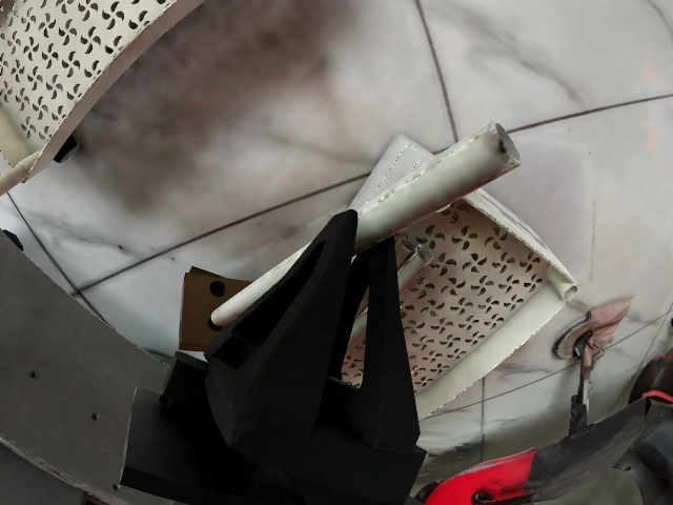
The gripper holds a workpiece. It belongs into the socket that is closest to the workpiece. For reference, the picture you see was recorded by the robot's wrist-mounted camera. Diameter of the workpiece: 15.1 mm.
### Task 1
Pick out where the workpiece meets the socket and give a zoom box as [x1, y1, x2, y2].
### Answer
[150, 250, 260, 360]
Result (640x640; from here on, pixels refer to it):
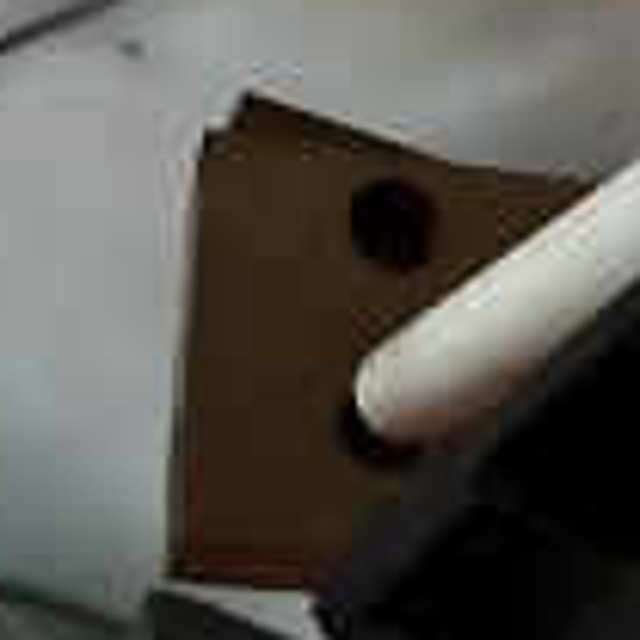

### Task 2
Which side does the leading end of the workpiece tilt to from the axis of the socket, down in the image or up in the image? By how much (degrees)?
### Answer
6° up

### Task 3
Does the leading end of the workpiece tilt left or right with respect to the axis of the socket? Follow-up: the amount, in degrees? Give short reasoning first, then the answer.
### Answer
Leading end at (402, 393)
50 mm back along its center line: (511, 325)
If it were straight, that would be at (474, 279)
The difference has a component of 44.7 px right
At about 7.72 px/mm, that's 44.7 / 7.72 = 5.8 mm
Its rear end leans asin(5.8 / 50) = 7° that way, so its leading end points left
Answer: 7° left

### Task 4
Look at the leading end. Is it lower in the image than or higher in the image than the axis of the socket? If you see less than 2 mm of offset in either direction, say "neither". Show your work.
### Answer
Leading end at (402, 393), socket at (388, 422)
Gap along the axis ≈ 15.4 mm
Pushed straight in, it lands at (385, 421)
Its miss has a component of 0.9 px up in the image
Scale that way ≈ 6.04 px/mm
Offset = 0.9 / 6.04 = 0.1 mm
Answer: neither

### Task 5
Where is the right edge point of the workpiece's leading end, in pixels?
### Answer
(449, 404)

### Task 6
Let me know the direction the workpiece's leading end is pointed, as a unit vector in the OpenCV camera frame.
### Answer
[-0.59, 0.34, 0.73]
